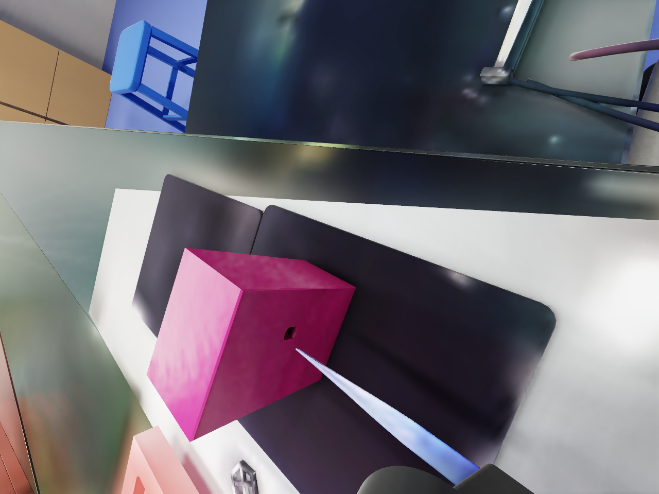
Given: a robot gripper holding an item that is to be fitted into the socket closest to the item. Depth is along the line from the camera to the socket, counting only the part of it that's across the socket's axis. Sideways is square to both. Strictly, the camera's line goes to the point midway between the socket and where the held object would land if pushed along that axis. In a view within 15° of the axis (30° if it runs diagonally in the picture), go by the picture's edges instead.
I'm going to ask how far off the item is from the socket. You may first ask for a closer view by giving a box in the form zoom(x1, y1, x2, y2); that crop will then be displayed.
zoom(250, 300, 370, 420)
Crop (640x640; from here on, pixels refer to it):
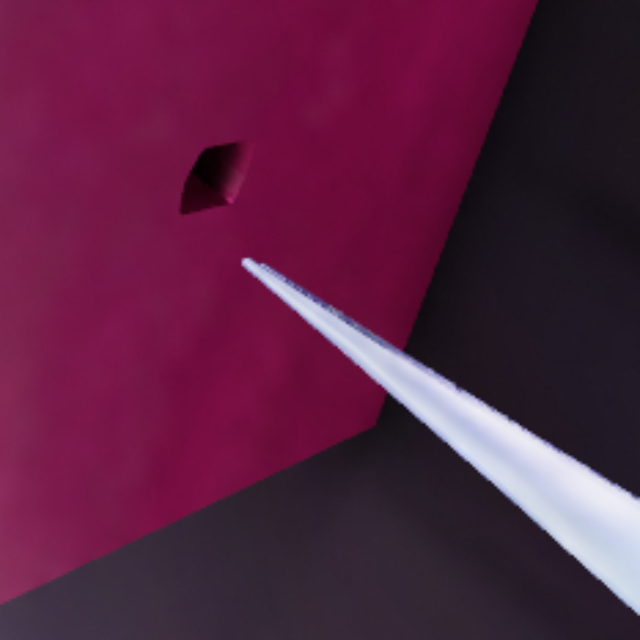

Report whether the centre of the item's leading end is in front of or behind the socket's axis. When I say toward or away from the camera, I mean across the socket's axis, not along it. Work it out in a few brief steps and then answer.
Leading end at (253, 263), socket at (216, 176)
Gap along the axis ≈ 9.7 mm
Pushed straight in, it lands at (168, 196)
Its miss has a component of 26.6 px toward the viewer
Scale that way ≈ 6.68 px/mm
Offset = 26.6 / 6.68 = 4.0 mm
So: in front

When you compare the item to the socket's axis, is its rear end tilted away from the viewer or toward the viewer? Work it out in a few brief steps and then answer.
If it were straight, the item would be seen about 61° from end-on
It's seen about 70° from end-on
Its rear end leans 70 - 61 = 9° away from the viewer, so its leading end points toward the viewer
So: away
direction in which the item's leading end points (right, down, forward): [-0.81, -0.42, 0.42]
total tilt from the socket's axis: 10 deg
